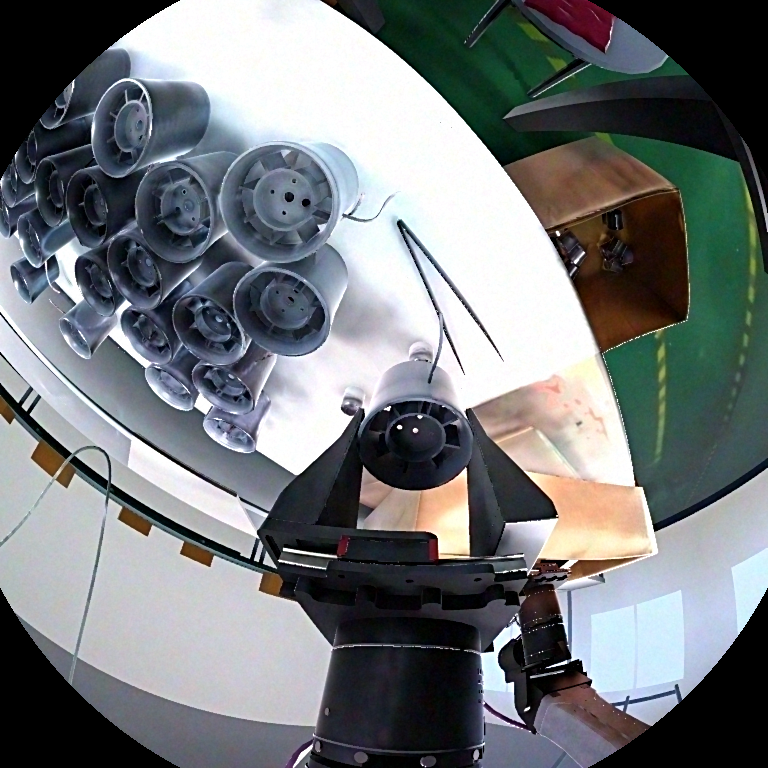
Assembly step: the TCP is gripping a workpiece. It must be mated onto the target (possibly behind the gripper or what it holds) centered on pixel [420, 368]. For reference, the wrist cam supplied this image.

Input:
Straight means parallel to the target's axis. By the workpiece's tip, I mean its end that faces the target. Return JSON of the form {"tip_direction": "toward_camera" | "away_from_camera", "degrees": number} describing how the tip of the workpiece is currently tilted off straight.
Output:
{"tip_direction": "away_from_camera", "degrees": 21}

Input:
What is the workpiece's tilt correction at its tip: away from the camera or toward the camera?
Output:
The tip needs 21° toward the camera.

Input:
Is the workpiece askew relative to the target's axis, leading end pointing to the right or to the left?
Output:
Left
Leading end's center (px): (415, 399)
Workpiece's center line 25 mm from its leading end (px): (415, 421)
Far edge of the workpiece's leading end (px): (413, 434)
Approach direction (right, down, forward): [0.13, -0.72, 0.68]
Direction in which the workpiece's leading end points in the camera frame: [0.09, -0.43, 0.90]
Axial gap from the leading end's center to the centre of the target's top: 28 mm
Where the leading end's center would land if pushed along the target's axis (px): (417, 369)
